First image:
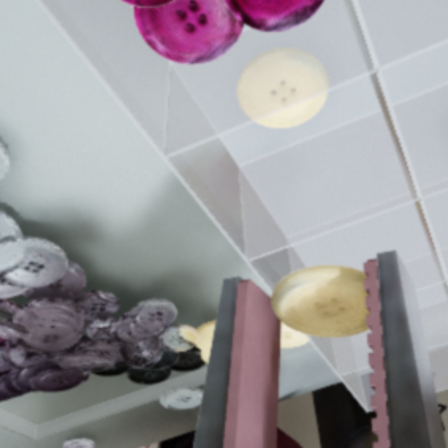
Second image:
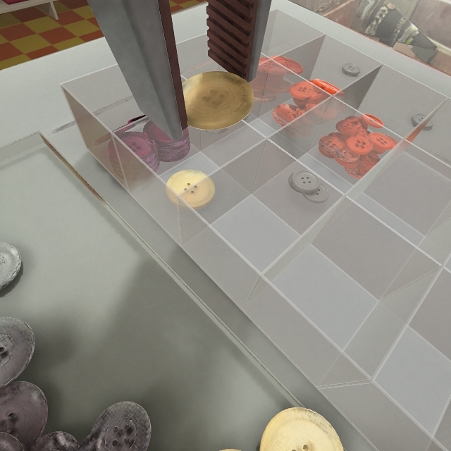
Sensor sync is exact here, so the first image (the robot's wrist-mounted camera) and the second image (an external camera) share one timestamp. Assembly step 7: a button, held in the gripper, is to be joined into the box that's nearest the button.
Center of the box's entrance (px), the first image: (302, 179)
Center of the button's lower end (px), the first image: (329, 297)
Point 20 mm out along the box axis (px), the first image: (314, 235)
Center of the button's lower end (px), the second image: (213, 103)
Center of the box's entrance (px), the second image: (191, 135)
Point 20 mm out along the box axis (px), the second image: (191, 97)
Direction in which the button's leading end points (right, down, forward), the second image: [0.06, 0.47, 0.88]
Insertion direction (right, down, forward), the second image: [-0.10, 0.53, 0.84]
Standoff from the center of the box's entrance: 27.6 mm
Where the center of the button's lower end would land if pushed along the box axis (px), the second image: (210, 157)
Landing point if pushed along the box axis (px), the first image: (313, 219)

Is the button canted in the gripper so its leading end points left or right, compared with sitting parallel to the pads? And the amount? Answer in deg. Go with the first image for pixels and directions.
Can't tell exactly from this view: probably between 11 degrees left and 19 degrees right. A closer look or another angle would help.

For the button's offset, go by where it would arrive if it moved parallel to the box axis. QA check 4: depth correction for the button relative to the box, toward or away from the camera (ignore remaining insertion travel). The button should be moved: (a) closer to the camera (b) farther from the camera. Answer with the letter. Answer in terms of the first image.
a

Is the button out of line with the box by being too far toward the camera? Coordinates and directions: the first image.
No

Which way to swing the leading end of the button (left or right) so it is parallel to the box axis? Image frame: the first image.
Left

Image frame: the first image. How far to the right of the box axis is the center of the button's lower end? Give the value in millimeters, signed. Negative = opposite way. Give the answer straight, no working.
0.6

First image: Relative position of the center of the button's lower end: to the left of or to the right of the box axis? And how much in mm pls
Right, 0.6 mm
